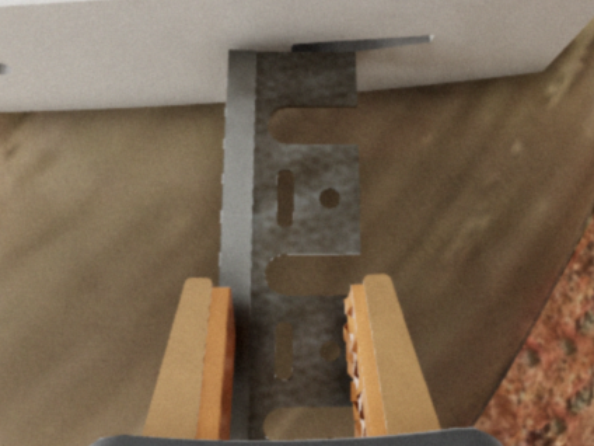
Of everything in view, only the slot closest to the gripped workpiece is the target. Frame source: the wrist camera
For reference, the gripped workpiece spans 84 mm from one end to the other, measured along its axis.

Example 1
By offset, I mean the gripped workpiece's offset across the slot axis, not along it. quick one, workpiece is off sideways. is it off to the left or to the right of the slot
to the left
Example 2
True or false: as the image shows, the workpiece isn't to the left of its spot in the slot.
False
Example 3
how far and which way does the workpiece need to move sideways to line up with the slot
14.2 mm right
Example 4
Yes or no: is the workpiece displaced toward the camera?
Yes
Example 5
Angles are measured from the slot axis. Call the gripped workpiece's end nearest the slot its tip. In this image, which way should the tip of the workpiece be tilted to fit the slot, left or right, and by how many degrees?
Left, 5 degrees
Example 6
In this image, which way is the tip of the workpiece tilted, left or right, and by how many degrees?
Right, 5 degrees
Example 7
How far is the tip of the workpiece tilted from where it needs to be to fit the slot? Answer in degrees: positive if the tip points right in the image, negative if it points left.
+5°
